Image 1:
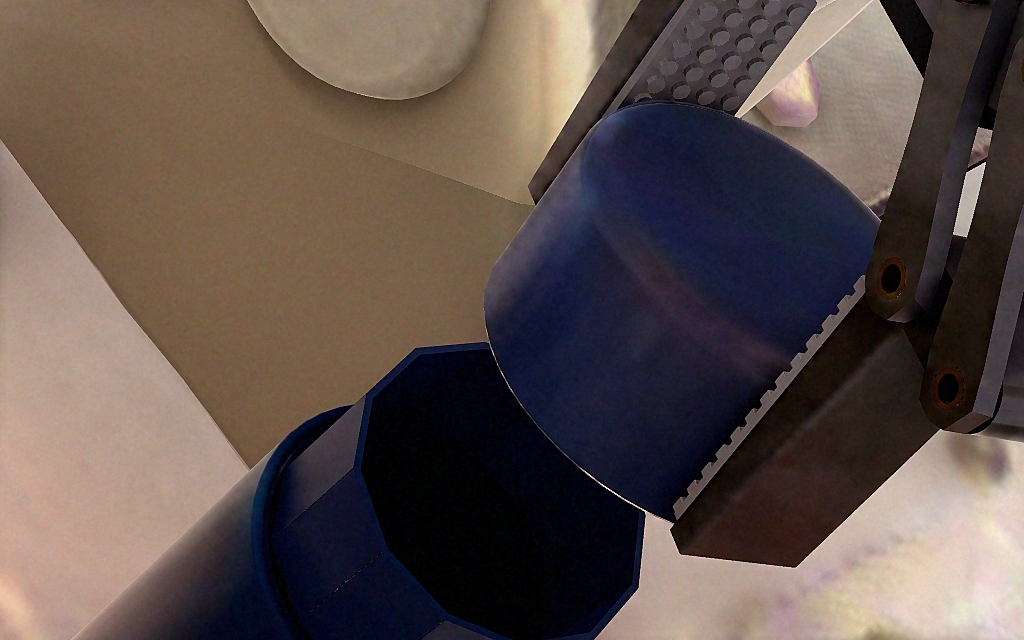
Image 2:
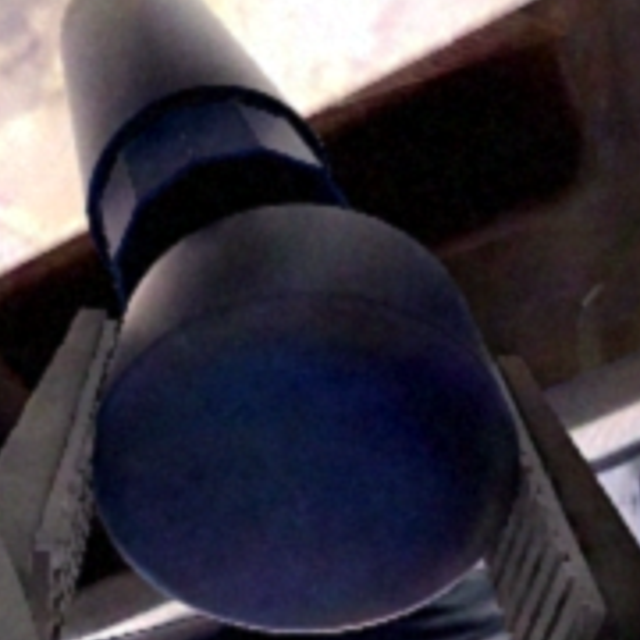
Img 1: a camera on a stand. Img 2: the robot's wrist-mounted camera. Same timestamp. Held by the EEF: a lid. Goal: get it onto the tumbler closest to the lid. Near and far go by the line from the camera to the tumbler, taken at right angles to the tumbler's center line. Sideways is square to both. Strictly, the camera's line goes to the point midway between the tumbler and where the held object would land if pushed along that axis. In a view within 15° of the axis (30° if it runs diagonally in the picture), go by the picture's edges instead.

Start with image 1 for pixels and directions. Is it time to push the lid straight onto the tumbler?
No. Tilt the lid's tail end 11 degrees down in the image and 11 degrees towards the camera, pivoting on its leading end. Move the lid 2 mm up in the image and 3 mm towards the camera. Then slide it straight on.
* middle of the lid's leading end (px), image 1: (658, 383)
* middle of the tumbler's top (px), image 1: (504, 492)
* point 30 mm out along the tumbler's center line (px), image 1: (597, 416)
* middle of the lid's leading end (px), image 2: (295, 365)
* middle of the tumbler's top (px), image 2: (240, 265)
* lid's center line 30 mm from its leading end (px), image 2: (301, 474)
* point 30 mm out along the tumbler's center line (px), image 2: (274, 339)
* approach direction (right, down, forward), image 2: [-0.23, -0.51, 0.83]
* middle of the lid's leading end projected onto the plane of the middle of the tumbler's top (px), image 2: (241, 252)
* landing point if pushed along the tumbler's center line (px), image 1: (521, 493)

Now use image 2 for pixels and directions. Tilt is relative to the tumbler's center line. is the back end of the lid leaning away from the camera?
no
